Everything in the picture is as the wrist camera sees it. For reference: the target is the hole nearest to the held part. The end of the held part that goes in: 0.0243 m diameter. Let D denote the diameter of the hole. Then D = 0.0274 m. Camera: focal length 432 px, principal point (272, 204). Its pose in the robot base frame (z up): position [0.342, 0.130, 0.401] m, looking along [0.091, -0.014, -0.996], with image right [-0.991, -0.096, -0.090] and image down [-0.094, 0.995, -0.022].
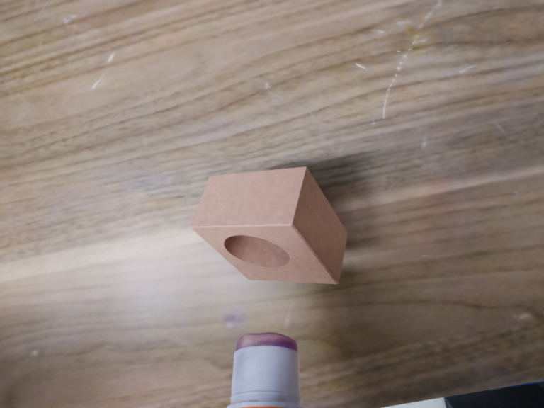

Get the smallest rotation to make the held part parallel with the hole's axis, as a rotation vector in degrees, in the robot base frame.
[-3, 7, -11]

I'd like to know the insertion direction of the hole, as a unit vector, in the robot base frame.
[-0.11, -0.86, -0.50]

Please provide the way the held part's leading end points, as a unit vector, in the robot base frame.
[0.12, -0.83, -0.55]

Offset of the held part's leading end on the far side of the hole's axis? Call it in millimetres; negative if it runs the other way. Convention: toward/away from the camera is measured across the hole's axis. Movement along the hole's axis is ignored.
6.7

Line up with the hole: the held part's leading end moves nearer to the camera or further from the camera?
Nearer

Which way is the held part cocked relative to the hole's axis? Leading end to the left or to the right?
Left

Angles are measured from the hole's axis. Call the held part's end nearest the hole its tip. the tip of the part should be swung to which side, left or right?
right

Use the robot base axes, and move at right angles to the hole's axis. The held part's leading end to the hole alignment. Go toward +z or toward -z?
+z

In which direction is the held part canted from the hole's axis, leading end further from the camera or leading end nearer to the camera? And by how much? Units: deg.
Further, 5°

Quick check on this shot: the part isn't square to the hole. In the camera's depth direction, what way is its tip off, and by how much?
Away from the camera, 5°

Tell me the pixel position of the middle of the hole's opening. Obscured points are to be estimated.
(256, 252)

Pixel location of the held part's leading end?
(266, 339)

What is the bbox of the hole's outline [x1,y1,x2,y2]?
[223, 235, 289, 267]

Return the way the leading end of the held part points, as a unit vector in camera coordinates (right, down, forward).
[0.01, -0.82, 0.57]

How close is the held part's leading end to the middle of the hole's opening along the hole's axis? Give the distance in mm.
30.6 mm

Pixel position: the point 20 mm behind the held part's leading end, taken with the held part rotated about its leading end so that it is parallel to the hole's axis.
(252, 394)

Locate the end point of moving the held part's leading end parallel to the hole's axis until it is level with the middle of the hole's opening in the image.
(284, 266)
